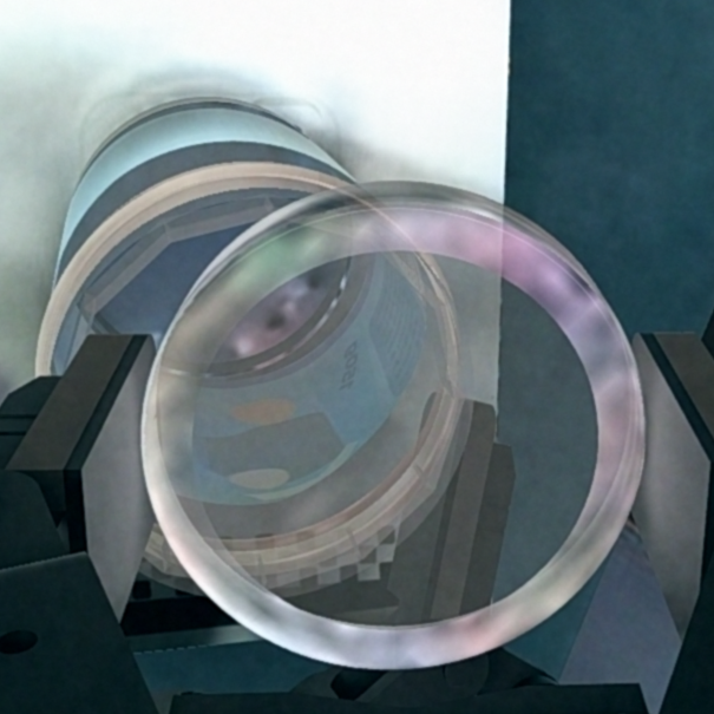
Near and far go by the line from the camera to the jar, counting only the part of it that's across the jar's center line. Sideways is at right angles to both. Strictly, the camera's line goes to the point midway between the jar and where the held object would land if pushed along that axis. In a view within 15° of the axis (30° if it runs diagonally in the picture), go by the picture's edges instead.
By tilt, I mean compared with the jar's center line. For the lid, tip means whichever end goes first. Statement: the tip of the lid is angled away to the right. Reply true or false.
true

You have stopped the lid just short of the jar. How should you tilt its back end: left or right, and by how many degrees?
Right, 9.9°

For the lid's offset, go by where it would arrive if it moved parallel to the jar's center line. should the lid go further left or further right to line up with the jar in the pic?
further left
